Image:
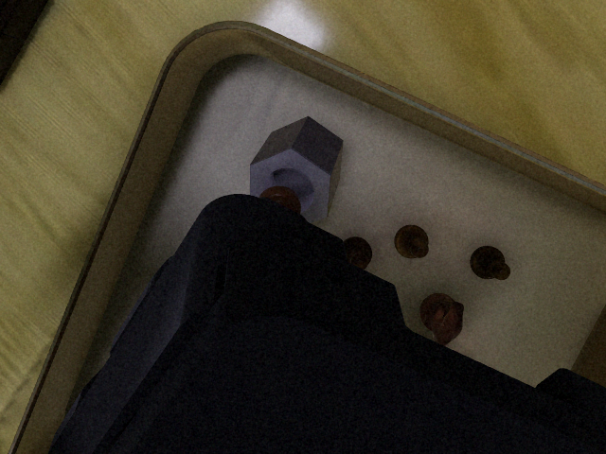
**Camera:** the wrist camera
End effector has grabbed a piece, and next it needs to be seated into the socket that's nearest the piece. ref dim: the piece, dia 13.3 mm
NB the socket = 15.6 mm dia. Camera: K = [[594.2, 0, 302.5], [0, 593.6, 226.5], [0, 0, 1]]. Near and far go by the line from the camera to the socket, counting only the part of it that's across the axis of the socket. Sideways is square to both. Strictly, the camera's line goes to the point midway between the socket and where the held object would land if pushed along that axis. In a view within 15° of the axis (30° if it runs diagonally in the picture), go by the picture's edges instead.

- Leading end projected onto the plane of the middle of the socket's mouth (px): [280, 199]
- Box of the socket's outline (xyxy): [263, 168, 314, 214]
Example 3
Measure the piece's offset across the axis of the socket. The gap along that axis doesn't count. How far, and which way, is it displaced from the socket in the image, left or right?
1.2 mm left
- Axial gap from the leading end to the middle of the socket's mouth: 3.1 mm
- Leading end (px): [278, 203]
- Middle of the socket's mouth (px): [288, 191]
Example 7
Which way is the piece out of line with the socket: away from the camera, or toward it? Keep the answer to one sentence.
It is out of line away from the camera.
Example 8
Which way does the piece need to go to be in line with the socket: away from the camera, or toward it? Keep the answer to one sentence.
It needs to go toward the camera.
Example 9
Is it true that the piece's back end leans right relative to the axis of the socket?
Yes
